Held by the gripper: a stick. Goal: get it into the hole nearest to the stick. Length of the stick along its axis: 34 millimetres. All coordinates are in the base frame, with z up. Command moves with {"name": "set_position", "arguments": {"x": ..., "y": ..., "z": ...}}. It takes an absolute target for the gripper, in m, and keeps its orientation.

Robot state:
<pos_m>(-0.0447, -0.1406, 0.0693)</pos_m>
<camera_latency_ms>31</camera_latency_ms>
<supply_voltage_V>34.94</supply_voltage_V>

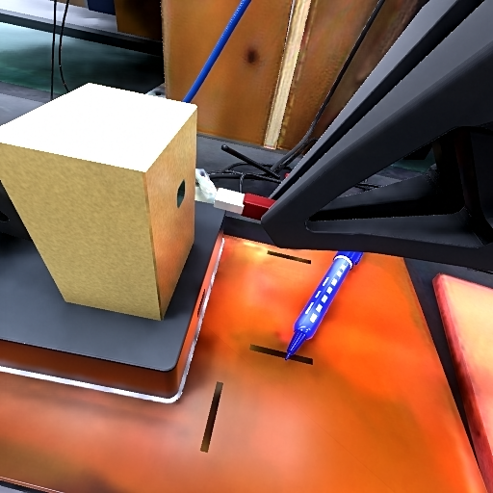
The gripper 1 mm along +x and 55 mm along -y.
{"name": "set_position", "arguments": {"x": -0.0437, "y": -0.1956, "z": 0.0693}}
